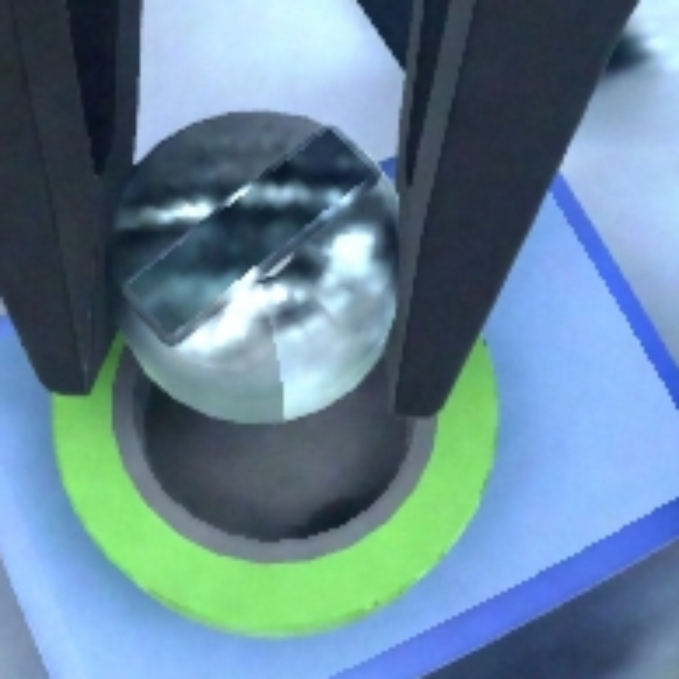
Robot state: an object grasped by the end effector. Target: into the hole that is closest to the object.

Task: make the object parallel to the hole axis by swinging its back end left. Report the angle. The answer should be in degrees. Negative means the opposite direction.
-1
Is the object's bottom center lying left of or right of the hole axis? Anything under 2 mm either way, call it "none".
none
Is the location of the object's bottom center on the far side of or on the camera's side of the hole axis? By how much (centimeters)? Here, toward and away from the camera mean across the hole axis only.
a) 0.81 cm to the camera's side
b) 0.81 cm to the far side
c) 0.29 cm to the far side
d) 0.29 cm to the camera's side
b
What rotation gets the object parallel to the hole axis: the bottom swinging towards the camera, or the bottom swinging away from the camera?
Towards
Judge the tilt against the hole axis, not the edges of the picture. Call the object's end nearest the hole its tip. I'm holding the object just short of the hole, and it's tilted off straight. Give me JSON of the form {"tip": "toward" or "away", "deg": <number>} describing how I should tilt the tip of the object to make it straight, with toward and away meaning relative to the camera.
{"tip": "toward", "deg": 3}
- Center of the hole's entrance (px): [274, 399]
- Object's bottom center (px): [258, 287]
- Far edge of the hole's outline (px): [270, 268]
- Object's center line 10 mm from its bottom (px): [253, 240]
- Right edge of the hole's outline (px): [417, 394]
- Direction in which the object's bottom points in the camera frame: [-0.05, 0.32, 0.94]
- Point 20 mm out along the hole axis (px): [274, 309]
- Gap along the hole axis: 0.46 cm
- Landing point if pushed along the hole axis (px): [259, 308]
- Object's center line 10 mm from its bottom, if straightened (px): [256, 233]
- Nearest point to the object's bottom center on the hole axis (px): [274, 382]
